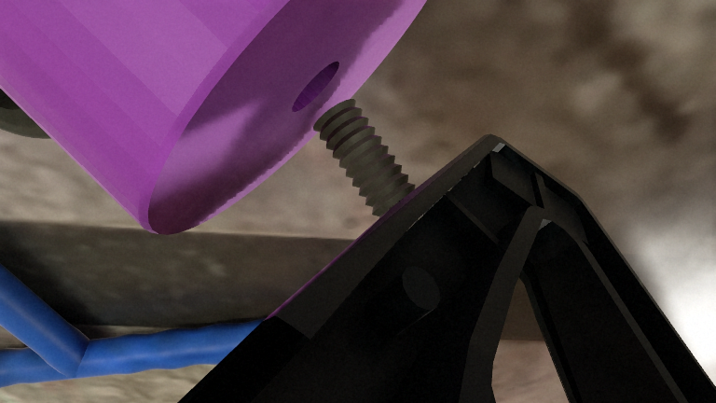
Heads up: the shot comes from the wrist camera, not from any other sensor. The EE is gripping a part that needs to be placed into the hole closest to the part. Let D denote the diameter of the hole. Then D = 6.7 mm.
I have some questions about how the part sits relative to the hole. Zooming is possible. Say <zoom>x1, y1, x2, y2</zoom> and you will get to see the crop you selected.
<zoom>260, 30, 500, 270</zoom>
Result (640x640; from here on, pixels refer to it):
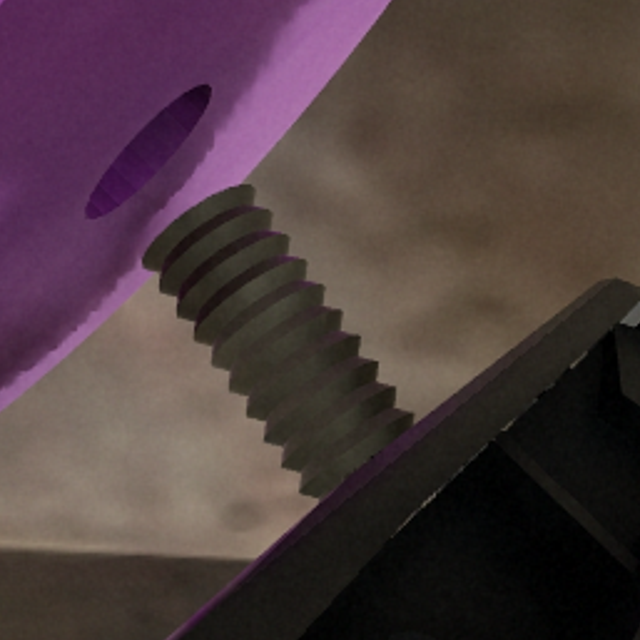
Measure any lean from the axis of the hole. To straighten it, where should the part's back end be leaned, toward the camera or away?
It should be leaned away from the camera.
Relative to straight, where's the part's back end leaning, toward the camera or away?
It's leaning toward the camera.
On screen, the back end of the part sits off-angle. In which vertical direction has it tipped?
Down
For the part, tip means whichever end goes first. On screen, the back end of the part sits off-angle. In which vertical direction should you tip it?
Up
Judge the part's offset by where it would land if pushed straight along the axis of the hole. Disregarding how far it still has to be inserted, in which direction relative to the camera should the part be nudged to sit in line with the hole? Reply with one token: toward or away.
toward
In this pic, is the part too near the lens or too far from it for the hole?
Too far
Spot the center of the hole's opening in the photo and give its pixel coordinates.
x=148, y=153
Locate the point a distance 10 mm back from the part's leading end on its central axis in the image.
x=322, y=404
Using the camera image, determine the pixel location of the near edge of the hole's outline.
x=133, y=137
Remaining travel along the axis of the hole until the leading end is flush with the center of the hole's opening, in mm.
1.5 mm
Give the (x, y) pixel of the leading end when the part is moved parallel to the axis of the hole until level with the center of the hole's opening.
x=164, y=189
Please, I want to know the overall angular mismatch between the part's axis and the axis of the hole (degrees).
13
